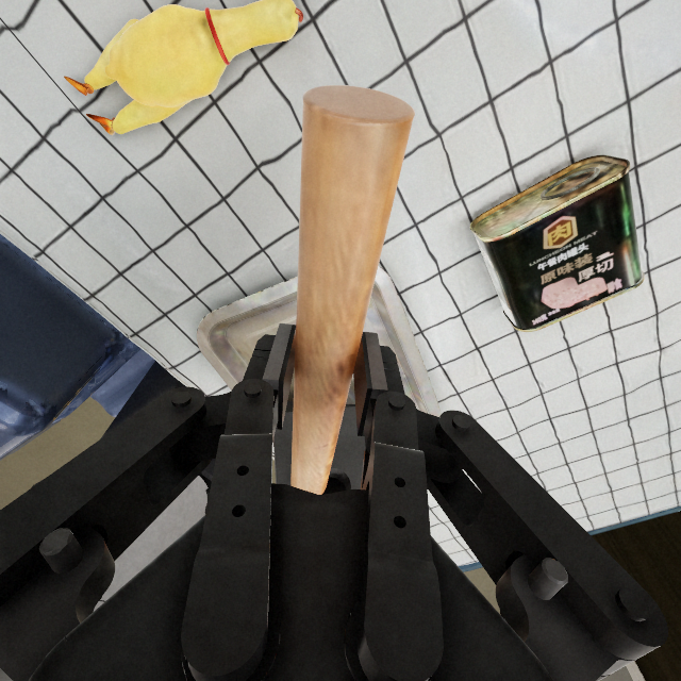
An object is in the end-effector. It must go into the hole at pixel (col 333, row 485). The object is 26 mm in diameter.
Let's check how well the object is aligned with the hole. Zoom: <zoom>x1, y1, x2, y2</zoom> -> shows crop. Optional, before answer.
<zoom>230, 410, 370, 550</zoom>
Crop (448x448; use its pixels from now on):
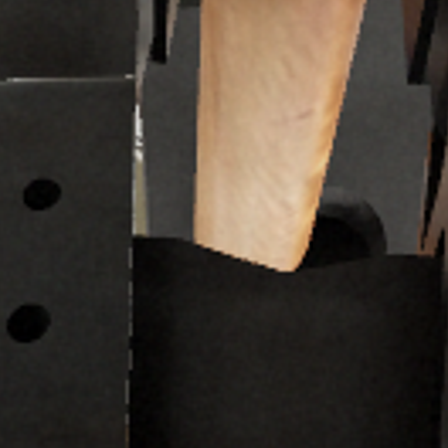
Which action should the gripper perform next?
Move the object 18 mm right and 7 mm farther from the camera. Then guide it straight in.
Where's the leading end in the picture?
(252, 228)
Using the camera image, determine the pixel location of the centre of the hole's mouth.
(330, 242)
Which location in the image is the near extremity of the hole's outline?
(315, 301)
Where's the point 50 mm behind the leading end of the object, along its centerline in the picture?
(265, 136)
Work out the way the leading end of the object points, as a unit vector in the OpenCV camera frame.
[-0.11, 0.66, 0.75]
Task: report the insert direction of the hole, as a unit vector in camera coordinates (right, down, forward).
[-0.14, 0.66, 0.74]
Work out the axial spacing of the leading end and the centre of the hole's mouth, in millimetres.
14 mm
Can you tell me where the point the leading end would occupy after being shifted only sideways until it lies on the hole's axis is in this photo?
(337, 221)
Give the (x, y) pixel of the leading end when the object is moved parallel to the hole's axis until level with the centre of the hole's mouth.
(248, 250)
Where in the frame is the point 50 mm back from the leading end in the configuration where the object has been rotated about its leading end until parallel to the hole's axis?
(270, 135)
